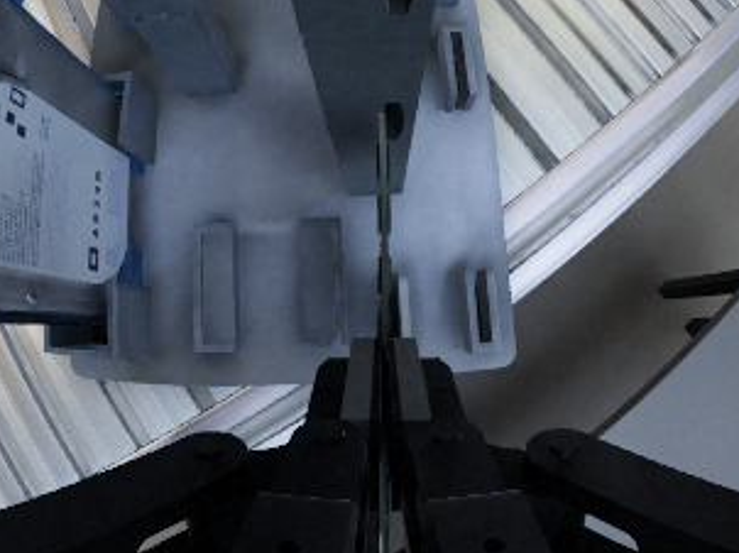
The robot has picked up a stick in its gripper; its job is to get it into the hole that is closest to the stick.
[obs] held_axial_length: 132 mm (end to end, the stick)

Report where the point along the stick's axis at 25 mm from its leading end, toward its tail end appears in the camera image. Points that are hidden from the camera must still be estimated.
(382, 224)
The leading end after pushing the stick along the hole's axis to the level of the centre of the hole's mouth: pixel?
(381, 115)
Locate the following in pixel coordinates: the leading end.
(381, 129)
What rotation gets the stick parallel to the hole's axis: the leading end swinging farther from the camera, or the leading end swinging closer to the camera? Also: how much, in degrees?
2° farther
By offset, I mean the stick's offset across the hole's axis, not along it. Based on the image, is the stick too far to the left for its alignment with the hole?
Yes
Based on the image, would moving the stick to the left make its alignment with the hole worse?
Yes
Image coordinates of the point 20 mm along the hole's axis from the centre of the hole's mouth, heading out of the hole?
(397, 194)
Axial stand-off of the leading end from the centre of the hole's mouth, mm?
4 mm
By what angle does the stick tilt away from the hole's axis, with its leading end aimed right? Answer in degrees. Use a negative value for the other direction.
+3
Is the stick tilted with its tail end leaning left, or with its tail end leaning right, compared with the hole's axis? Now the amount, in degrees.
3° left
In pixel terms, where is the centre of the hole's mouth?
(392, 123)
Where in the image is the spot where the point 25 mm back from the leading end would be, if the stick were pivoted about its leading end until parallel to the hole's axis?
(387, 224)
